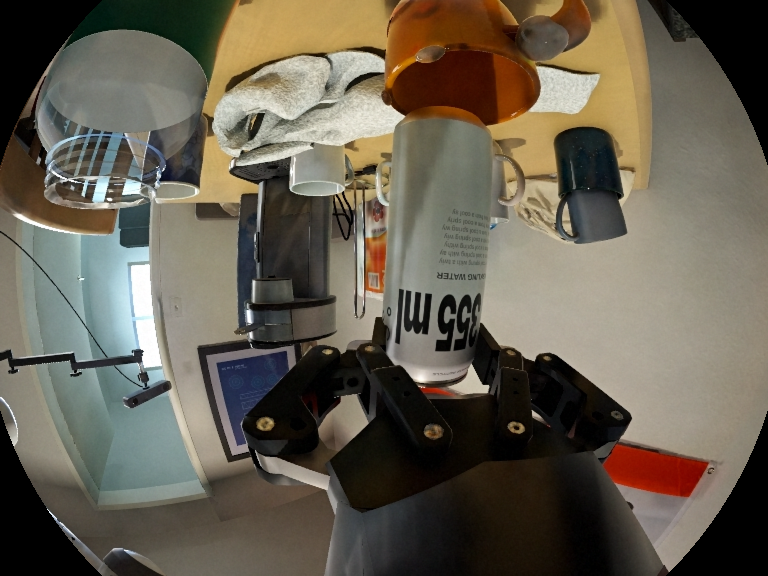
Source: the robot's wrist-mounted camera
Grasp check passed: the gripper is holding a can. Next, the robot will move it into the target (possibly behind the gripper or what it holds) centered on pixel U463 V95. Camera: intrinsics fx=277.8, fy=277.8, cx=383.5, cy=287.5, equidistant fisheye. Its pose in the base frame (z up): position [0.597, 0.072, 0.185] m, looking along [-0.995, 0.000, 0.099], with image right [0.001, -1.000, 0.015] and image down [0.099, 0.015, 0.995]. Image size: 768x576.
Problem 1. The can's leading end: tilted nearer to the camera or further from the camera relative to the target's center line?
nearer
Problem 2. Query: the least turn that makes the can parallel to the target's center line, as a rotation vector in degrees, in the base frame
[4, 4, 0]
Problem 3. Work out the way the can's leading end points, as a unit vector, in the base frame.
[0.07, -0.08, -0.99]
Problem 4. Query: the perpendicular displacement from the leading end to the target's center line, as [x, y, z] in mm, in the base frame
[18.3, -8.9, 0.0]
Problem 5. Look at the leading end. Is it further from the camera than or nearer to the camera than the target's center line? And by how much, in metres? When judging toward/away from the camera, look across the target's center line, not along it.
0.0151 m further
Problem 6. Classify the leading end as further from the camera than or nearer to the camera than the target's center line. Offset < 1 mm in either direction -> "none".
further
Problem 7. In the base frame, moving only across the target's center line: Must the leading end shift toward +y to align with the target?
no
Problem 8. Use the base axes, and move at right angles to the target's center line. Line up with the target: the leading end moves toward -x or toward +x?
+x
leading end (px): (443, 122)
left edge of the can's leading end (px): (404, 122)
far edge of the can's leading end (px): (446, 136)
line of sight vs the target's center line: 56.7 degrees
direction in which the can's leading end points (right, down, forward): [0.06, -0.98, -0.17]
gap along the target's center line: 0.0092 m
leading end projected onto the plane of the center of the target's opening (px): (441, 109)
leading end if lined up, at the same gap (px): (465, 109)
